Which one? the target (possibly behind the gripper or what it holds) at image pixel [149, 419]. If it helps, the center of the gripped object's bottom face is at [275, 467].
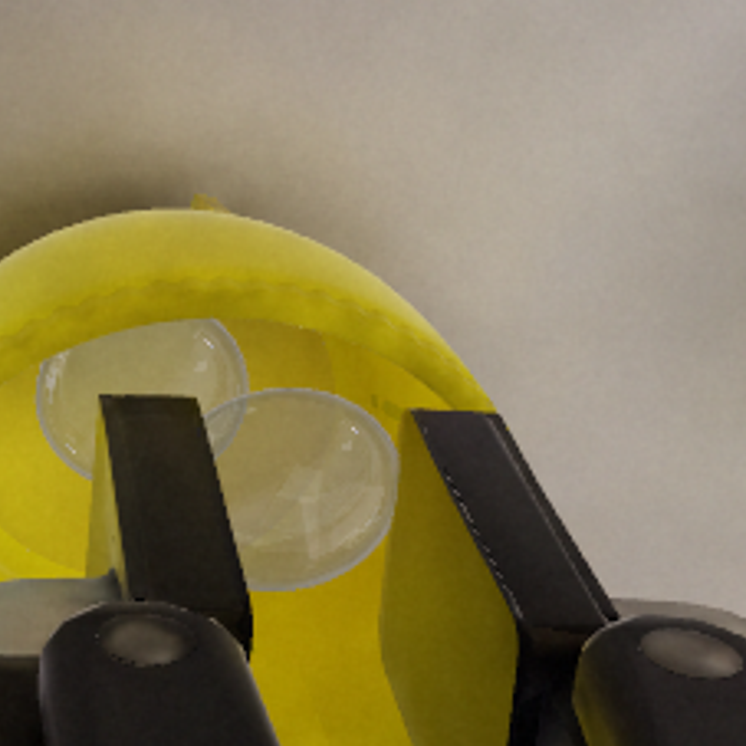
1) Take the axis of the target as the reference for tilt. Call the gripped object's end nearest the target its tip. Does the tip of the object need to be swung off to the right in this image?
No.
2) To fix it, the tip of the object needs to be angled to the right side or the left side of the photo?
It needs to be angled to the left side.
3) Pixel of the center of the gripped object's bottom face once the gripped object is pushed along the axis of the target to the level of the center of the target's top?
[221, 318]
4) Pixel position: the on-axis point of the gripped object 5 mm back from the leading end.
[282, 513]
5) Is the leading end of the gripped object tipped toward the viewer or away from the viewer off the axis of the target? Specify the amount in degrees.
Toward, 14°
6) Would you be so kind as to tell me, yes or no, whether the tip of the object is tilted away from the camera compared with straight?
No
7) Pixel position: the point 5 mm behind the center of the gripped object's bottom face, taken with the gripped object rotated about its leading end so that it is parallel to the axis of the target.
[287, 500]
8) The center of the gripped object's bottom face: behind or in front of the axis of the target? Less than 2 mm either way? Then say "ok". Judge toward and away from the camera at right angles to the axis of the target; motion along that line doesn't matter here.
In front
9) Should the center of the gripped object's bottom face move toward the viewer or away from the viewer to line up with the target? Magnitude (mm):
Away, 7.6 mm
